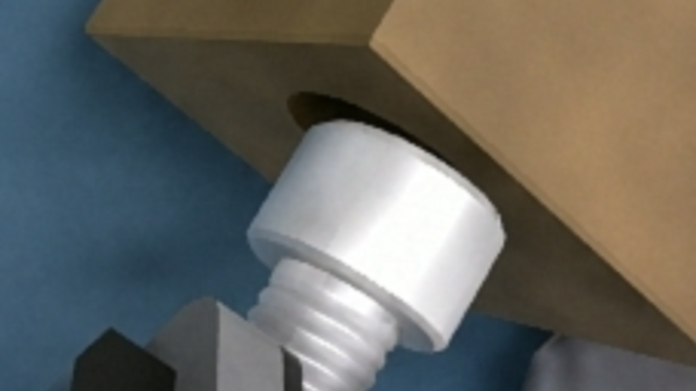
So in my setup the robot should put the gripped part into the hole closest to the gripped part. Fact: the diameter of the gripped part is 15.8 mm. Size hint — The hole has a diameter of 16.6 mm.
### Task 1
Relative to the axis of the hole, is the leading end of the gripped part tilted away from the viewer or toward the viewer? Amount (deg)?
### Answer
0 degrees
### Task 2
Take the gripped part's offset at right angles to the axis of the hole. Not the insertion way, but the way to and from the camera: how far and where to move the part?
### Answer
8.9 mm farther from the camera
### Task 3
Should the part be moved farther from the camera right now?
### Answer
Yes
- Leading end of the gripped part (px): (411, 176)
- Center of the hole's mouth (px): (381, 154)
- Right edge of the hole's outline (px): (477, 208)
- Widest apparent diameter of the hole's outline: 219 px
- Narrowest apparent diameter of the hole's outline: 61 px
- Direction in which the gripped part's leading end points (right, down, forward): [0.51, -0.83, 0.23]
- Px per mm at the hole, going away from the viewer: 3.7
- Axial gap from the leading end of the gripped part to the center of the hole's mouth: 2.9 mm
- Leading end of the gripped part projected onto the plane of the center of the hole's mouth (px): (430, 142)
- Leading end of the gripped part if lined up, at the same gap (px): (362, 185)
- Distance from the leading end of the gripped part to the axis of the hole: 9.3 mm
